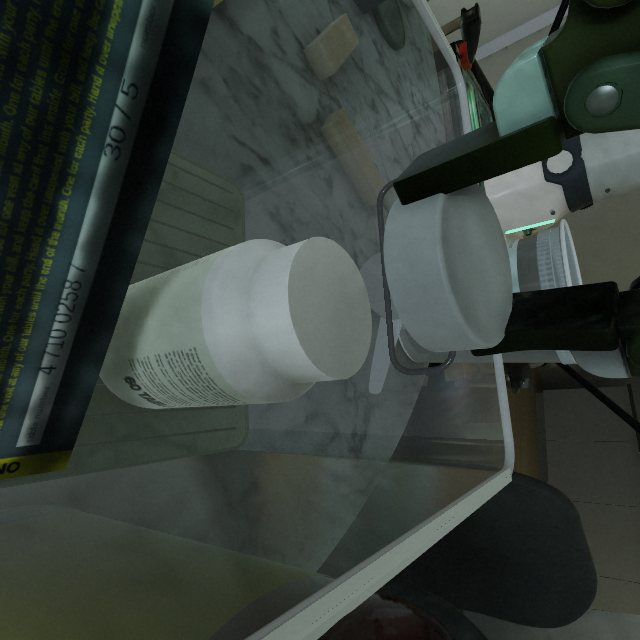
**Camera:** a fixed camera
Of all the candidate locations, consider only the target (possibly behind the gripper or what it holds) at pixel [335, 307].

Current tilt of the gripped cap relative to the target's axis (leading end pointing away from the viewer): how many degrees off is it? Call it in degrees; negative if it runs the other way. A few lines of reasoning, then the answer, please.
Leading end at (429, 272)
10 mm back along its center line: (462, 264)
If it were straight, that would be at (463, 264)
The difference has a component of 1.2 px toward the viewer
At about 1.02 px/mm, that's 1.2 / 1.02 = 1.2 mm
Its rear end leans asin(1.2 / 10) = 7° that way, so its leading end points away from the viewer
=> 7
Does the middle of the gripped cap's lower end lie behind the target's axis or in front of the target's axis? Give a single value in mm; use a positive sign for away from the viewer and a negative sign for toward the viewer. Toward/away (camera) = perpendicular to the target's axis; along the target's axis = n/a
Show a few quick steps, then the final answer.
Leading end at (429, 272), target at (335, 307)
Gap along the axis ≈ 21.5 mm
Pushed straight on, it lands at (365, 286)
Its miss has a component of 33.1 px away from the viewer
Scale that way ≈ 1.69 px/mm
Offset = 33.1 / 1.69 = 19.6 mm
=> 19.6
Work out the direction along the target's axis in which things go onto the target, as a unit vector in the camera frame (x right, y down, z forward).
[-0.80, 0.15, 0.58]
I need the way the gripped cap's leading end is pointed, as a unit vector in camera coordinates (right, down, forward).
[-0.73, 0.13, 0.67]
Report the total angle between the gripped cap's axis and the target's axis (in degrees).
7
